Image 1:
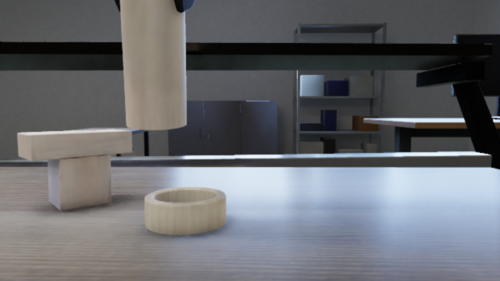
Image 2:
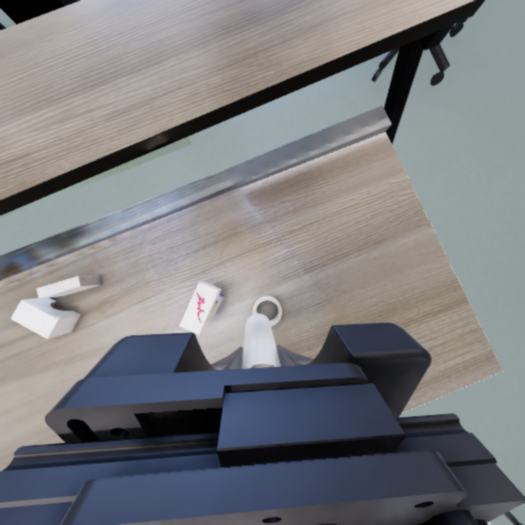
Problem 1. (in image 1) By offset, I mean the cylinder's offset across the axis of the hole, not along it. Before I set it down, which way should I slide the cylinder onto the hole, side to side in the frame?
Right

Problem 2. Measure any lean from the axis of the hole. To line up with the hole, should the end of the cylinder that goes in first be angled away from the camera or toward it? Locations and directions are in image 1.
toward

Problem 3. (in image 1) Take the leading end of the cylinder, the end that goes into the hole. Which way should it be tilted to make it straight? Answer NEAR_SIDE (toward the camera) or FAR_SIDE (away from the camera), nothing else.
NEAR_SIDE

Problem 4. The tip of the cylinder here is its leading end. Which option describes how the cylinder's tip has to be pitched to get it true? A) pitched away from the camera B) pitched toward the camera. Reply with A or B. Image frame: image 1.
B
